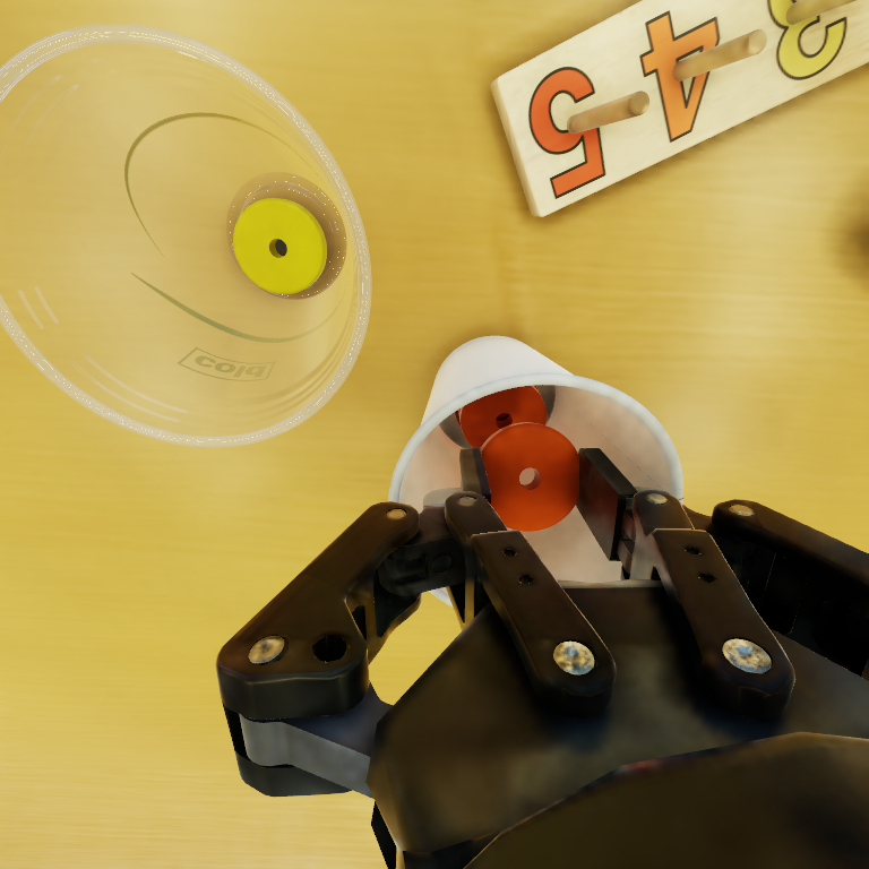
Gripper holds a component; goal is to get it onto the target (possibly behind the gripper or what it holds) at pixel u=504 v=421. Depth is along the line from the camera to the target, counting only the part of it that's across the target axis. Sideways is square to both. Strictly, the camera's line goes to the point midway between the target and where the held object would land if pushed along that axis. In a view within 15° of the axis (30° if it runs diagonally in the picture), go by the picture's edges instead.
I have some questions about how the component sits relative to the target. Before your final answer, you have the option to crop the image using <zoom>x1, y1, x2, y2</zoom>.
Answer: <zoom>350, 280, 620, 550</zoom>
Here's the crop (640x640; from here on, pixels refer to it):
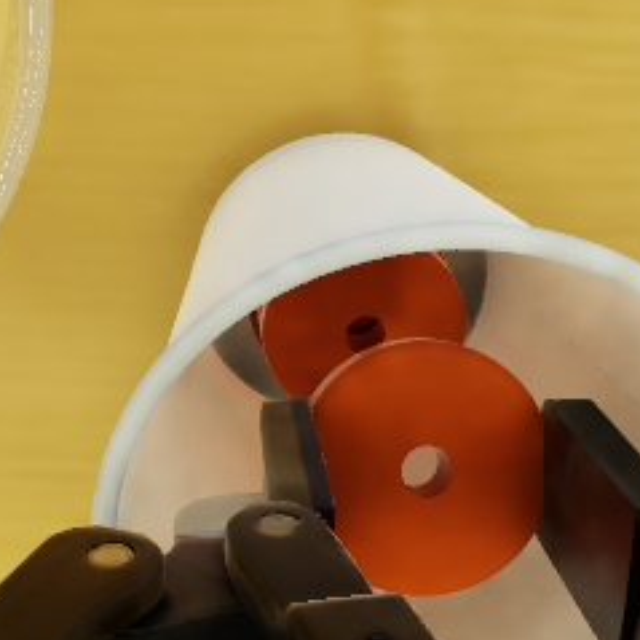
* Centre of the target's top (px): (365, 335)
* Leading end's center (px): (413, 461)
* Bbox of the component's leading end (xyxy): [290, 338, 534, 582]
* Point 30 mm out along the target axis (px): (393, 408)
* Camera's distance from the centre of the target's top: 21.4 cm
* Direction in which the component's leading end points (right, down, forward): [-0.03, -0.07, 1.00]
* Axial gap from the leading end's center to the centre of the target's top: 41.4 mm
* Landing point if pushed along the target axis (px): (372, 352)

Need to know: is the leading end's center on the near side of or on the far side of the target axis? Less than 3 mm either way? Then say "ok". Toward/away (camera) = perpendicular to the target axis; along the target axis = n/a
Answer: Far side

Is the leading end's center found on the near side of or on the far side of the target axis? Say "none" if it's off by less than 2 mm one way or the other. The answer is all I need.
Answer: Far side

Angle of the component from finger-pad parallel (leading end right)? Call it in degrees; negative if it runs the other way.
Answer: -2

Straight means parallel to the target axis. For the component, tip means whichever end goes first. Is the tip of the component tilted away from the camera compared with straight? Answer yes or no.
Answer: yes

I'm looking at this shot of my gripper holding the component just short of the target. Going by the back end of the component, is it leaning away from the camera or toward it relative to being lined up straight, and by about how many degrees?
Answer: Toward the camera, 19°

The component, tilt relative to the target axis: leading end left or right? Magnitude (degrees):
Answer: Left, 9°

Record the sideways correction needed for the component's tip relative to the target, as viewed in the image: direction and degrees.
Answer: Right, 9°
